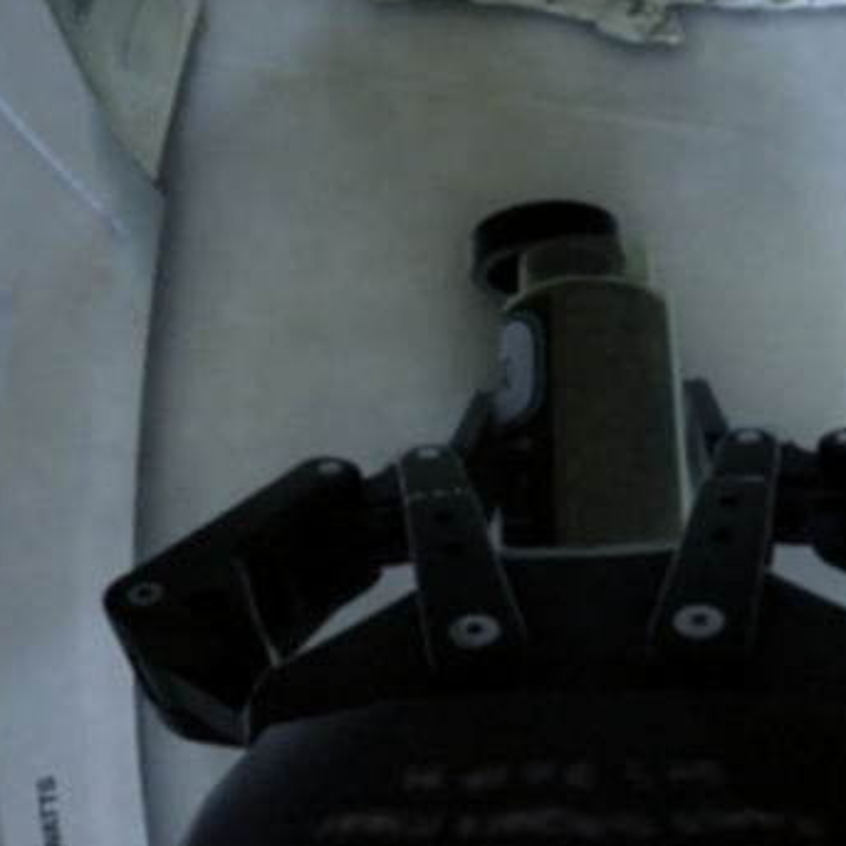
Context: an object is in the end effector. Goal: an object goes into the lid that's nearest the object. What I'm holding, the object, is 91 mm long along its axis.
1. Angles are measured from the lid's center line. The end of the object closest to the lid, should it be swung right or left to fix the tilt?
It should be swung left.

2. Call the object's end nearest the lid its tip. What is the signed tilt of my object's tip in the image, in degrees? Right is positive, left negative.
6°

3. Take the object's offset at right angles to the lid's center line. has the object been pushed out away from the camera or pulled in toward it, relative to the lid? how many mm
pulled in toward the camera, 10.9 mm

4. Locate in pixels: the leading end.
(586, 261)

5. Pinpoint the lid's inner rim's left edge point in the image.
(486, 280)

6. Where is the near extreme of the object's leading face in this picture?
(584, 233)

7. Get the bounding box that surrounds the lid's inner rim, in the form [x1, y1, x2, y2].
[487, 246, 610, 297]

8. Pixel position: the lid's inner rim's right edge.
(611, 266)

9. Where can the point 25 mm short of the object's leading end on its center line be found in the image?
(588, 352)

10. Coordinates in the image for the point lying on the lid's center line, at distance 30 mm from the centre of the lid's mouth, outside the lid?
(560, 376)

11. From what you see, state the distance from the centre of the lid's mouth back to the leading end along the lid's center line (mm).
2.4 mm

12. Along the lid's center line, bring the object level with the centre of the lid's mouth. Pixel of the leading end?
(585, 253)

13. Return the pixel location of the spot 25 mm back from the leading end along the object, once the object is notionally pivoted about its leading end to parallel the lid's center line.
(598, 351)
